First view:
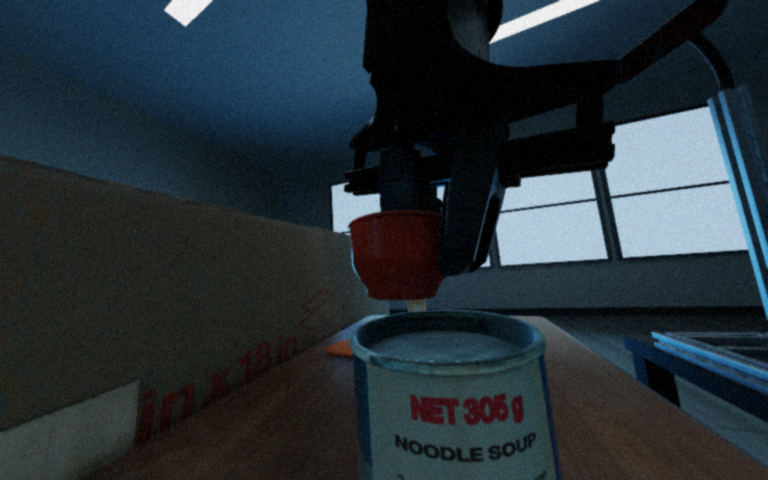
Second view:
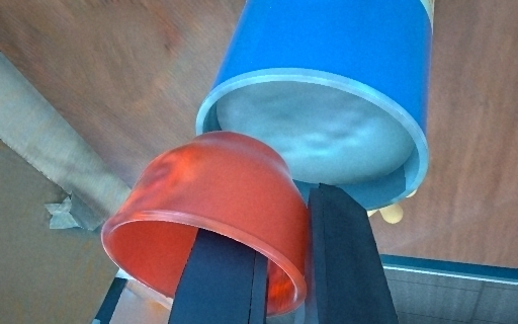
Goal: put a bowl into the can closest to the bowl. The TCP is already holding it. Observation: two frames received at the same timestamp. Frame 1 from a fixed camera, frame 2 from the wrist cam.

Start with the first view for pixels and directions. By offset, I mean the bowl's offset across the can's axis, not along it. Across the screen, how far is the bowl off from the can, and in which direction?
12.8 mm to the left
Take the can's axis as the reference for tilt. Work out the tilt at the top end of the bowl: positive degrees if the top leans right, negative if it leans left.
+2.6°
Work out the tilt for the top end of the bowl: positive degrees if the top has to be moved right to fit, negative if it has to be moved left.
-2.6°
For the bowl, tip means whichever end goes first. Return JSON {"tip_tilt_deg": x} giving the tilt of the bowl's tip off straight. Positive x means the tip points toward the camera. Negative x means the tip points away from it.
{"tip_tilt_deg": 5.0}
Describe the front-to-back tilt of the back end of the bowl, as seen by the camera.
Leaning away from the camera
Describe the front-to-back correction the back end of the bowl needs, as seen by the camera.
Leaning toward the camera
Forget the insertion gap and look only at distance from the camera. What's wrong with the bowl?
Too far from the camera.
